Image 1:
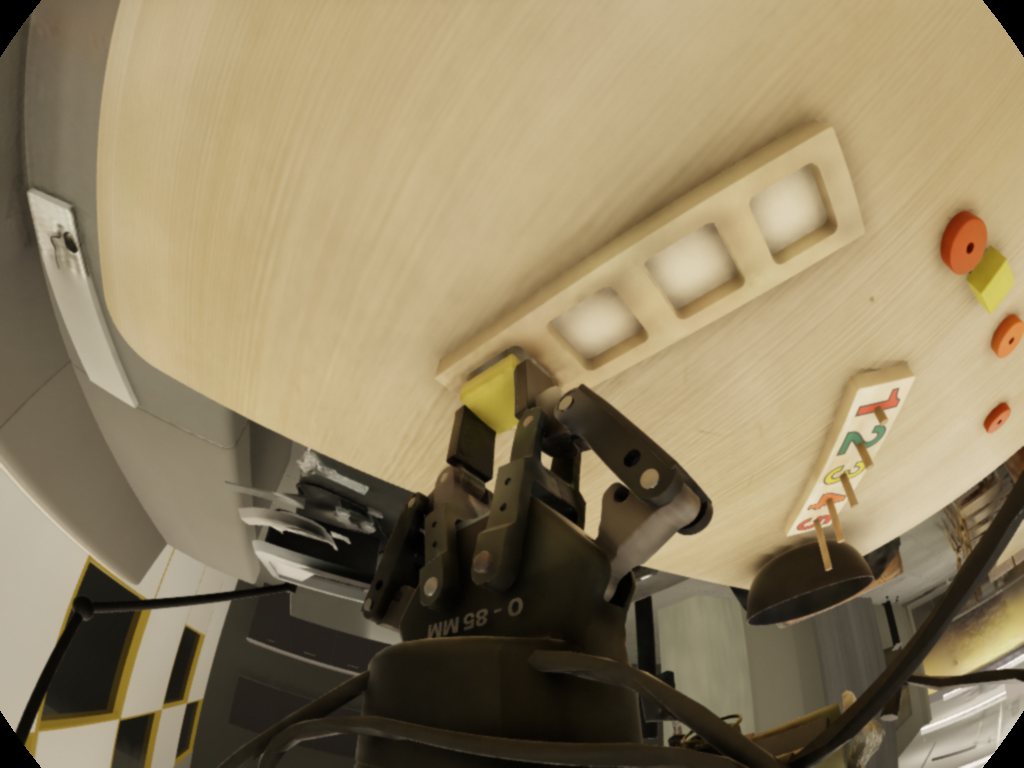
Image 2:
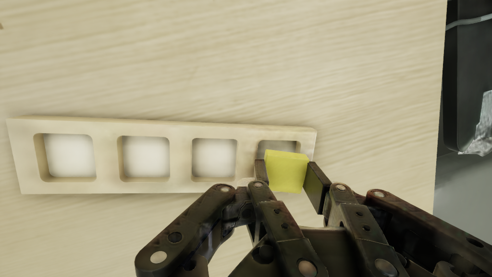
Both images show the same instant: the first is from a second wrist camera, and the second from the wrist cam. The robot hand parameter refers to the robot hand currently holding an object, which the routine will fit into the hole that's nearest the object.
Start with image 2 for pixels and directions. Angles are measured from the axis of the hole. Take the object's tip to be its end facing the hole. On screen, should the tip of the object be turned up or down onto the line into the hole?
down
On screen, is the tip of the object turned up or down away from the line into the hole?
up
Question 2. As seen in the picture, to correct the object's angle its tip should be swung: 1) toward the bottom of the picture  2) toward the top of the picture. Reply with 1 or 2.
1
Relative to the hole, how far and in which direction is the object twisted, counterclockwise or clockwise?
It's twisted 4° clockwise.
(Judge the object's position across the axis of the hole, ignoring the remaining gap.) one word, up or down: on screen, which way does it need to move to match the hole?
up
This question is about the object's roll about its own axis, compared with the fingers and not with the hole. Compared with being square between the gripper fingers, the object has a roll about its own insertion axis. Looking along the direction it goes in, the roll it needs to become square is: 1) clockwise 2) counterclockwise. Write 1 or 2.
2
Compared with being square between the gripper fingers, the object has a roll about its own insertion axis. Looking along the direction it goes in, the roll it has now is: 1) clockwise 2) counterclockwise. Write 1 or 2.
1
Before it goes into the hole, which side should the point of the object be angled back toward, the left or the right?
It should be angled back toward the left.
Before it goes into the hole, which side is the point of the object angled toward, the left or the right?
It's angled toward the right.
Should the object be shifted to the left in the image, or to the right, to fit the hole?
It should be shifted to the left.
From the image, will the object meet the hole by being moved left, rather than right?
Yes
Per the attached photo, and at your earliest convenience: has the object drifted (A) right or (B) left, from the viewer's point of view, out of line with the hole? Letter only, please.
A
